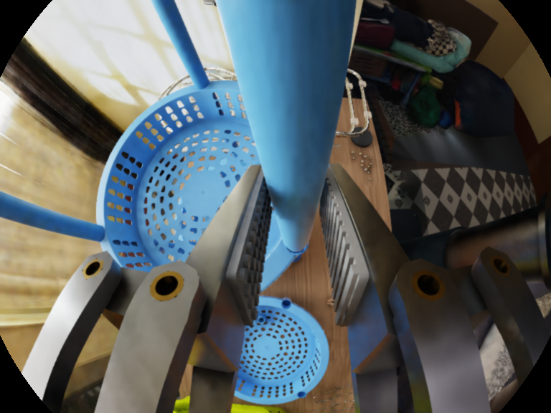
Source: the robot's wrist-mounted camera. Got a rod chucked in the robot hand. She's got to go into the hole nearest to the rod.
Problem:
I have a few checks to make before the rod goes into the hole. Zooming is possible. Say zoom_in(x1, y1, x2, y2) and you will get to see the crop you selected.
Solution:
zoom_in(250, 200, 350, 300)
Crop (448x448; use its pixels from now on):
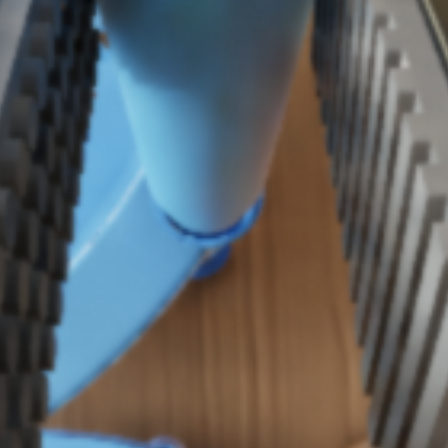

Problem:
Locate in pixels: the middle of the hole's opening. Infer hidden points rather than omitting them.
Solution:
[206, 190]

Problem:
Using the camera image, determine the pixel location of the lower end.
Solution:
[206, 190]

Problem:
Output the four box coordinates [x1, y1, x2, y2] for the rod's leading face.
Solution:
[162, 147, 250, 234]

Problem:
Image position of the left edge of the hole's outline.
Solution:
[157, 190]

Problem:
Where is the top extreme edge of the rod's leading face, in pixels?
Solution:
[206, 147]

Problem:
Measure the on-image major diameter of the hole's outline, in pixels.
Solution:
99 px

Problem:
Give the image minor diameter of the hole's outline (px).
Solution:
97 px

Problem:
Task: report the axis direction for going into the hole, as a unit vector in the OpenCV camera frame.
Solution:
[0.08, 0.26, 0.96]

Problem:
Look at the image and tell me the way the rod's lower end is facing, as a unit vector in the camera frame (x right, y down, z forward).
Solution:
[0.09, 0.38, 0.92]

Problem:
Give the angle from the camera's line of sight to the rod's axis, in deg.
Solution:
12°

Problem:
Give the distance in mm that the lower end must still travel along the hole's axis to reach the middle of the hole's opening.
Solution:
Can't tell exactly from nearly end-on: about 0 to 16 mm. A side view would help.

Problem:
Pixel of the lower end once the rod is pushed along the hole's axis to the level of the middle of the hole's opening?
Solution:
[206, 192]

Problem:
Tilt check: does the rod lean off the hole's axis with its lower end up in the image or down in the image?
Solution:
down

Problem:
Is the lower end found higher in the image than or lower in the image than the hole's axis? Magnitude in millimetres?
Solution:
lower, 0.4 mm

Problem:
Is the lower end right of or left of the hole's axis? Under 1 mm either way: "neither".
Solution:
neither

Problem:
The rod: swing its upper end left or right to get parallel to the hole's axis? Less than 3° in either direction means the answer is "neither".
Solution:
neither

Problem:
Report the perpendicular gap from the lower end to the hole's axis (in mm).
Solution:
0.4 mm
